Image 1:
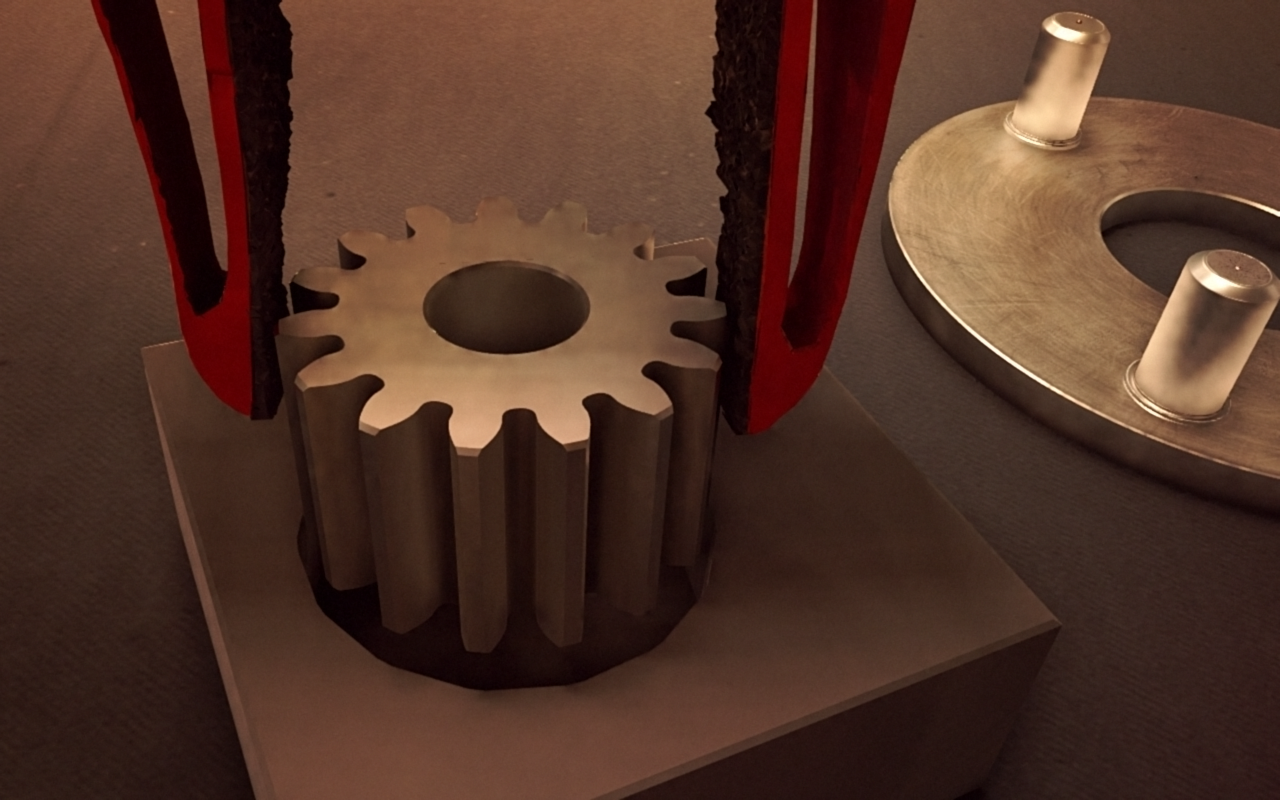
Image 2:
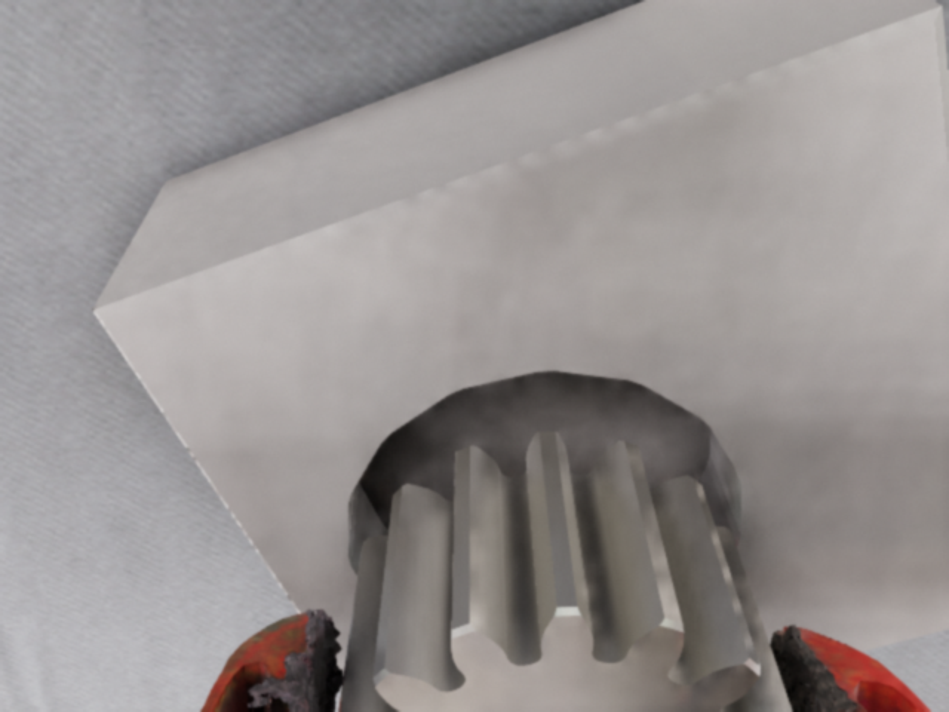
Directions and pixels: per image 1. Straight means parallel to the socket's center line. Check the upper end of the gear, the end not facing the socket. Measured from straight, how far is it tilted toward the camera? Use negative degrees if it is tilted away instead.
-2.1°
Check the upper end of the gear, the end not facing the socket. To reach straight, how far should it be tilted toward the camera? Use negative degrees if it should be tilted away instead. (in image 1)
2.1°
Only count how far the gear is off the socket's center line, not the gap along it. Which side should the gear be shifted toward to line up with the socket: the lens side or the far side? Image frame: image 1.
the far side
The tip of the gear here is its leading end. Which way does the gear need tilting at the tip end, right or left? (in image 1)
Left
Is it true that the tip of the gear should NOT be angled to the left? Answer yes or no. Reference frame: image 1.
no
